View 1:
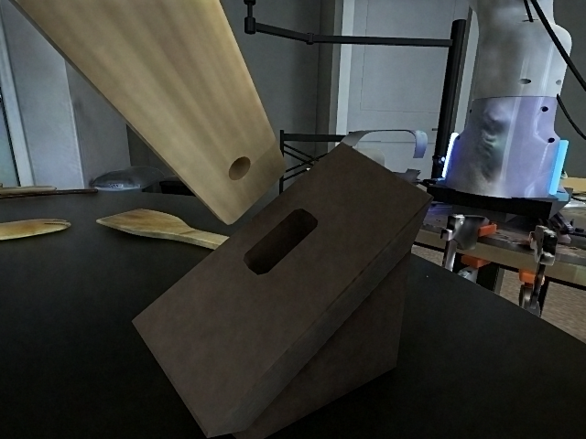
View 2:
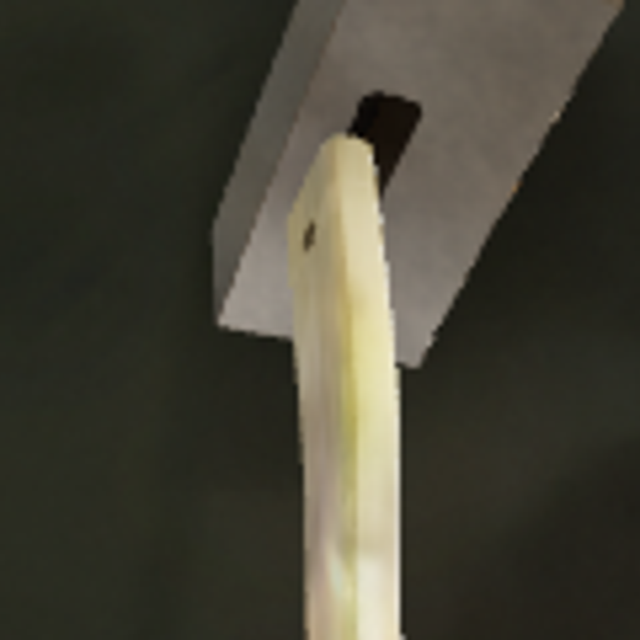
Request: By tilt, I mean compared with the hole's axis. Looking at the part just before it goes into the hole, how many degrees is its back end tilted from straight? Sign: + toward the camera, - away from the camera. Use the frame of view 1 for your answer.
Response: +5°

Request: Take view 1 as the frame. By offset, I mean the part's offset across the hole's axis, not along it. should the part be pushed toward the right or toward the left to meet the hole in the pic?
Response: toward the right

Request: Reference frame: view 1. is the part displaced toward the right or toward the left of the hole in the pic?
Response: toward the left

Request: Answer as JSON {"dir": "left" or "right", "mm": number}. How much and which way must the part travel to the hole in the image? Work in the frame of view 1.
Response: {"dir": "right", "mm": 3}

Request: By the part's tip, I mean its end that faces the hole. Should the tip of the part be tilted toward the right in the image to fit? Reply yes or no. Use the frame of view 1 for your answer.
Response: no

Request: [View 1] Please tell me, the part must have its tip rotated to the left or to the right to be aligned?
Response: To the left.

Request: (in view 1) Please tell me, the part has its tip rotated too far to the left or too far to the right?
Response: Too far to the right.

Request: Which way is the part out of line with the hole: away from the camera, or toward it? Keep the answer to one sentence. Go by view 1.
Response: It is out of line away from the camera.
